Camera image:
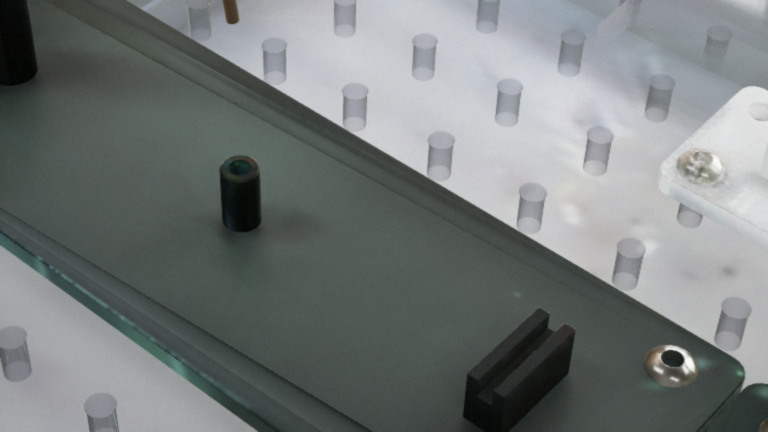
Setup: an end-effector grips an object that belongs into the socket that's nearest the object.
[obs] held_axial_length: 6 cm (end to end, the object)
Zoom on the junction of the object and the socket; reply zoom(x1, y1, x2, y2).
zoom(130, 0, 360, 230)
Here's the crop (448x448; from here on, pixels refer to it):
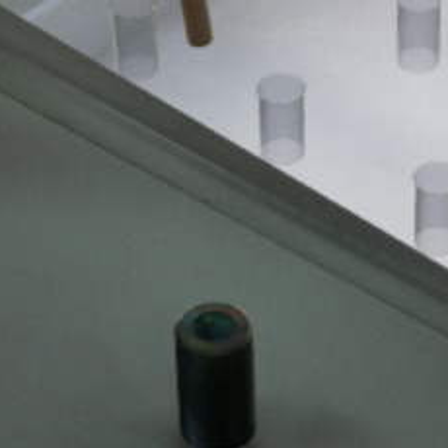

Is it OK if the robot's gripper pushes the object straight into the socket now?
No. Tilt the object's back end 7 degrees right and 10 degrees towards the camera, pivoting on its leading end. Move the object 1.7 mm towards the camera. Then guide it straight in.
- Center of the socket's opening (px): [213, 326]
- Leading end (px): [201, 42]
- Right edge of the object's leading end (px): [214, 40]
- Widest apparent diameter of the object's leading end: 26 px
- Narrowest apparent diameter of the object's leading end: 12 px
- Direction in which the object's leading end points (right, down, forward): [0.11, 0.82, 0.56]
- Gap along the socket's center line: 34.4 mm
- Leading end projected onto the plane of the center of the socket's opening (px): [213, 315]
